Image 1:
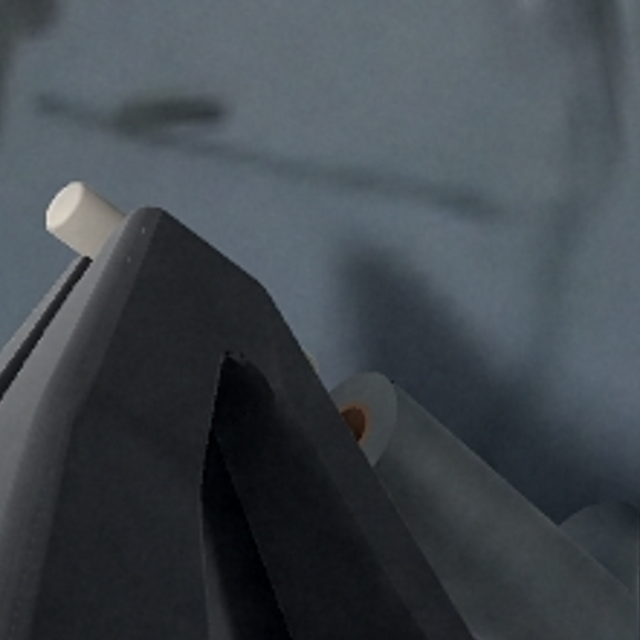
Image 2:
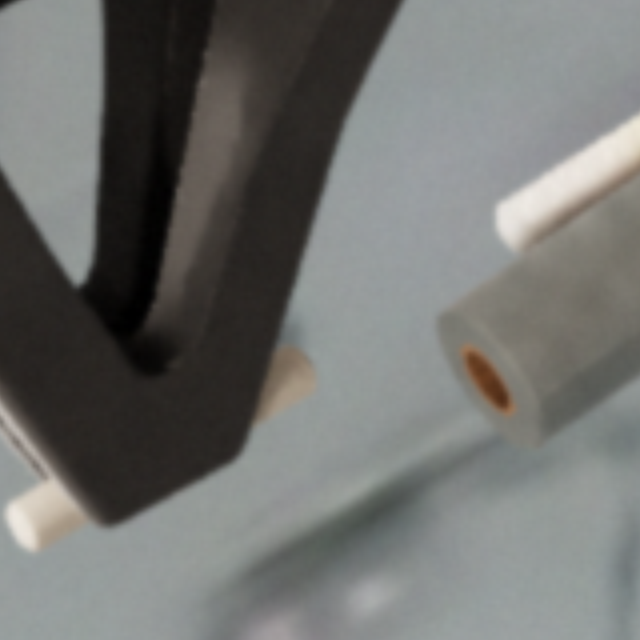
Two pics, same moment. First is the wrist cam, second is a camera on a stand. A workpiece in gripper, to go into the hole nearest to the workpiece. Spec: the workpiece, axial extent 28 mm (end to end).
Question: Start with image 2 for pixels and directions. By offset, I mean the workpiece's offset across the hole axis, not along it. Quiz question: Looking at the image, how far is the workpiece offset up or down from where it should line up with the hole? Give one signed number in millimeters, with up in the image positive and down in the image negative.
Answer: +9 mm
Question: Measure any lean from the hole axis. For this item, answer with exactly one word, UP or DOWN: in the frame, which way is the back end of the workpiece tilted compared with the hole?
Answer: UP
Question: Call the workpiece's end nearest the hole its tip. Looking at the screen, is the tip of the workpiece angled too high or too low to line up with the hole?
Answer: Too low
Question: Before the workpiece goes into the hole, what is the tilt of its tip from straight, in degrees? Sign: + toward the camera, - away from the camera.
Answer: -4°
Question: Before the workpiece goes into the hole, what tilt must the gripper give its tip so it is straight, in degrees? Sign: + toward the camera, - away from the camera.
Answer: +4°
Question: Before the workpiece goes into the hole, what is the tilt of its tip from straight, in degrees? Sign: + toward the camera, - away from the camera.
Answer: -4°
